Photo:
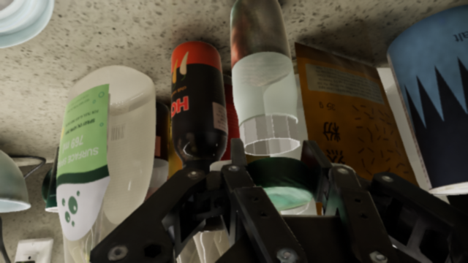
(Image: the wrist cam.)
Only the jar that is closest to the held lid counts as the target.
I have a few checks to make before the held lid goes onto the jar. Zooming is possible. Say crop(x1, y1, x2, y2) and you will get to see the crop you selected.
crop(230, 130, 330, 230)
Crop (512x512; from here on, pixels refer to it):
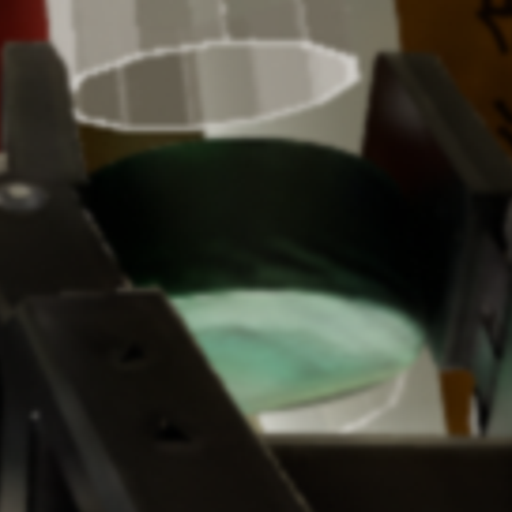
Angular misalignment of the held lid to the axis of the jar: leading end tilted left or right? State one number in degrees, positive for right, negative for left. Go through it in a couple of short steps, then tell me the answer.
Leading end at (225,218)
10 mm back along its center line: (233,298)
If it were straight, that would be at (235,304)
The difference has a component of 1.7 px left
At about 8.85 px/mm, that's 1.7 / 8.85 = 0.2 mm
Its rear end leans asin(0.2 / 10) = 1° that way, so its leading end points right
Answer: +1
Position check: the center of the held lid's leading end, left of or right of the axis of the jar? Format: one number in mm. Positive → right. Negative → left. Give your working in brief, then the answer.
Leading end at (225,218), jar at (207,89)
Gap along the axis ≈ 15.1 mm
Pushed straight on, it lands at (210,96)
Its miss has a component of 1.9 px right
Scale that way ≈ 8.4 px/mm
Offset = 1.9 / 8.4 = 0.2 mm
Answer: +0.2
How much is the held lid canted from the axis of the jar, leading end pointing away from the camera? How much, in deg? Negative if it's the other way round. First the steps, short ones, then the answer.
If it were straight, the held lid would be seen about 79° from end-on
It's seen about 65° from end-on
Its rear end leans 79 - 65 = 14° closer to the camera, so its leading end points farther from the camera
Answer: +14
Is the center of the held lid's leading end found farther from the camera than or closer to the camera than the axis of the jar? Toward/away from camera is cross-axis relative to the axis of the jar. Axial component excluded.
farther
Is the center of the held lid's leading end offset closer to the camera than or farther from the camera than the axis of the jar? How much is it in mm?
farther, 3.2 mm
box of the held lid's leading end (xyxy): [50, 132, 404, 288]
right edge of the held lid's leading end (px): (408,204)
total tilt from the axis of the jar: 14°
